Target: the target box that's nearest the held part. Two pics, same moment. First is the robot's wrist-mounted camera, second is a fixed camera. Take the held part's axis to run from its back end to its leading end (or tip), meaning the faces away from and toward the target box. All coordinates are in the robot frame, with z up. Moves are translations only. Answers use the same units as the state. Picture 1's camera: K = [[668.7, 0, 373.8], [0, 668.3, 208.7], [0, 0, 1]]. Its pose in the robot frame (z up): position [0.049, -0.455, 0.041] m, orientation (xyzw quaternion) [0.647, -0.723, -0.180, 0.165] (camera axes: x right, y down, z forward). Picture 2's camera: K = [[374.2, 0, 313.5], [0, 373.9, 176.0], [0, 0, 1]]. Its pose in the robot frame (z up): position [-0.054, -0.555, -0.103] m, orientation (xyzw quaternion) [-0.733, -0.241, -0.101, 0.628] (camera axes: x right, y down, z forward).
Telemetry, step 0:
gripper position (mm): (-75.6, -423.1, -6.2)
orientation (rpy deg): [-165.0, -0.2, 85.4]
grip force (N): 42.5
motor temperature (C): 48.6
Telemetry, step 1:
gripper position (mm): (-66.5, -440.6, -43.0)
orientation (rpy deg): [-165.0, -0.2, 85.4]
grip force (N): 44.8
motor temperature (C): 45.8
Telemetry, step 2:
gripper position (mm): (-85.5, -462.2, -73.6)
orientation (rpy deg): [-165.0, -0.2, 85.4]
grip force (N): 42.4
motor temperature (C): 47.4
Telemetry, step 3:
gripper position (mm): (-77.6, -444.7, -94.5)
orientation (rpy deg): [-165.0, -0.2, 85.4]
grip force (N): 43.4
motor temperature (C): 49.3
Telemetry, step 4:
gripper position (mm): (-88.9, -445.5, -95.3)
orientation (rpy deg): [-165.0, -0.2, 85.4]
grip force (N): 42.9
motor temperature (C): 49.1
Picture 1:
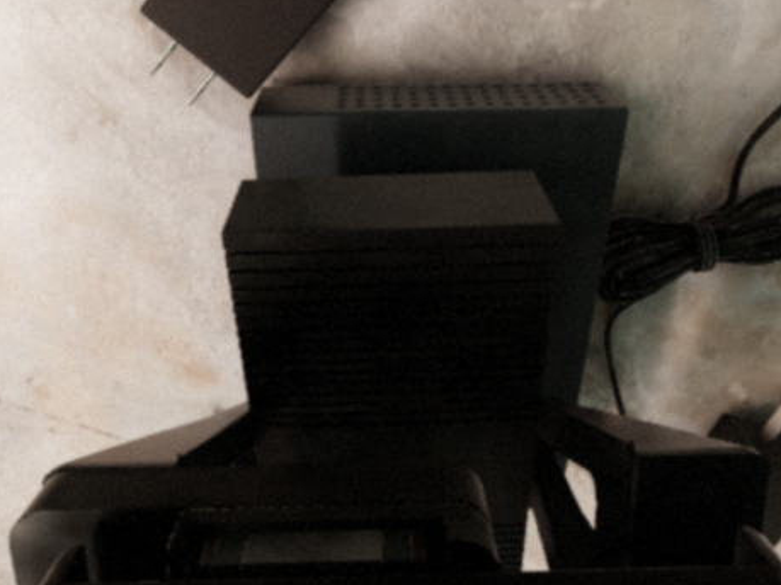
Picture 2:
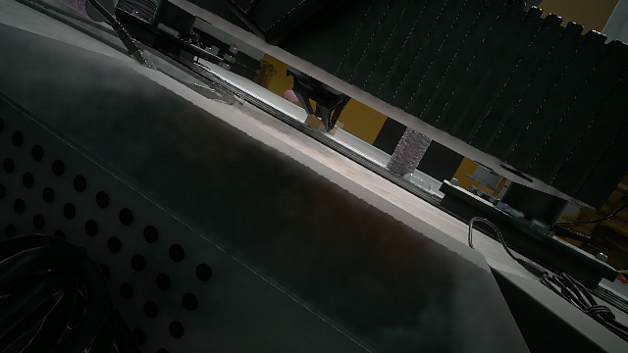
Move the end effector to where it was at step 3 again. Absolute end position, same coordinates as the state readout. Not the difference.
(-77.6, -444.7, -94.5)
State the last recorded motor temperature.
49.1 C
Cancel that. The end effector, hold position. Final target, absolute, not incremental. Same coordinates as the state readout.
(-88.9, -445.5, -95.3)
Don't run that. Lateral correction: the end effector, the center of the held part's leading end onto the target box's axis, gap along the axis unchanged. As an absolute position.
(-93.8, -458.2, -95.3)
